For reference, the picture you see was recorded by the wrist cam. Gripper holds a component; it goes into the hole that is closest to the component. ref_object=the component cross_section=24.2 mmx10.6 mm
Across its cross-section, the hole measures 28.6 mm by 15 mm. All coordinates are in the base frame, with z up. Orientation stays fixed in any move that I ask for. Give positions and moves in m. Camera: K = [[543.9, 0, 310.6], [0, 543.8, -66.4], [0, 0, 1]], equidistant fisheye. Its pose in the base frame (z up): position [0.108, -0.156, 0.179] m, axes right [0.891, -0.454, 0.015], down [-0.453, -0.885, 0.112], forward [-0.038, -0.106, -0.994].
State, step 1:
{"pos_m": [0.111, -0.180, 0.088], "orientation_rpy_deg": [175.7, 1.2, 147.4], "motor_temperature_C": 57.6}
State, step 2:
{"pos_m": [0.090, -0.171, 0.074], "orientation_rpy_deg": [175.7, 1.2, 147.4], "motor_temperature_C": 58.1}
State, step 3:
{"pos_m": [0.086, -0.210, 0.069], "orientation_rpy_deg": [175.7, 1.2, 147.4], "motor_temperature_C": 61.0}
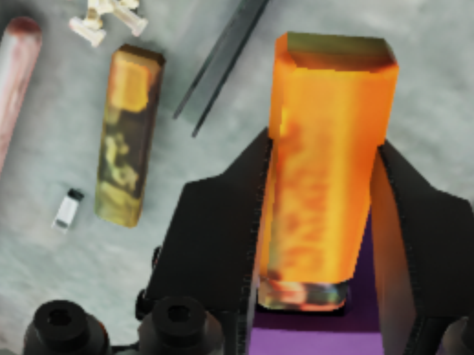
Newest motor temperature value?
61.0 C
